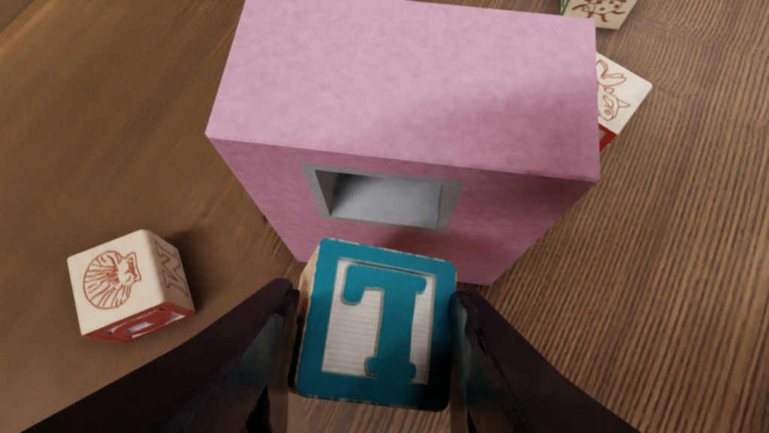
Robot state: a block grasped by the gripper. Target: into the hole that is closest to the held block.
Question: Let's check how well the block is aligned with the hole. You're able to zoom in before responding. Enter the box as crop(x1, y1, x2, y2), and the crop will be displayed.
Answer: crop(150, 63, 520, 433)
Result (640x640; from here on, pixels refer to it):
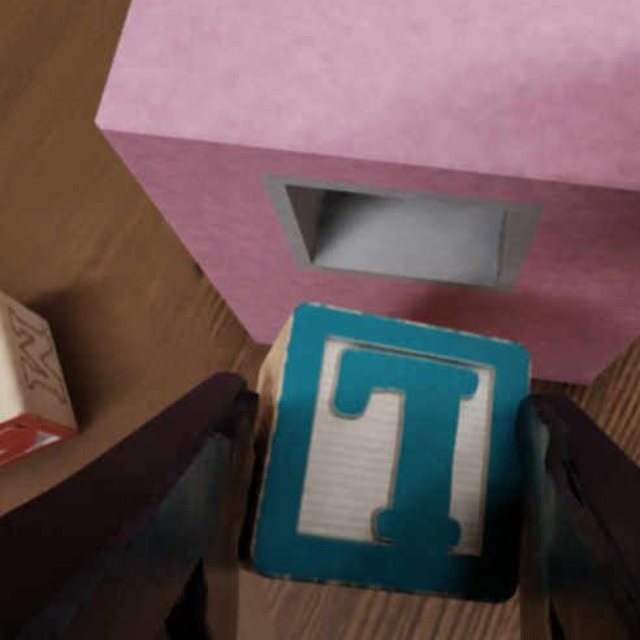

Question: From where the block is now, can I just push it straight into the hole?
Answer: No. Twist the block 16.7° counterclockwise, as seen from its tail end. Move the block 3.9 mm to the far side. Then push it straight in.

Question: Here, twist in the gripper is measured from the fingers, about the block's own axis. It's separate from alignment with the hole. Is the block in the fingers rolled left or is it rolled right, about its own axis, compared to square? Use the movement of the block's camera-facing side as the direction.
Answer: Right

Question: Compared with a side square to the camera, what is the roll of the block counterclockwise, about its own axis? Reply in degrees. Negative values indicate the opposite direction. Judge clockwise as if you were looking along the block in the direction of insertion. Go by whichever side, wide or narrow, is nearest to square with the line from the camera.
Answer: -13.3
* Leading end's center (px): [385, 348]
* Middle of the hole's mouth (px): [402, 241]
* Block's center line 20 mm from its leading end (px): [367, 498]
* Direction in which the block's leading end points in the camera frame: [0.11, -0.93, 0.36]
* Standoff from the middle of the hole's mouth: 17.5 mm
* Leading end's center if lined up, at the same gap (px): [386, 355]
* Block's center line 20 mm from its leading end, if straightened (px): [364, 498]
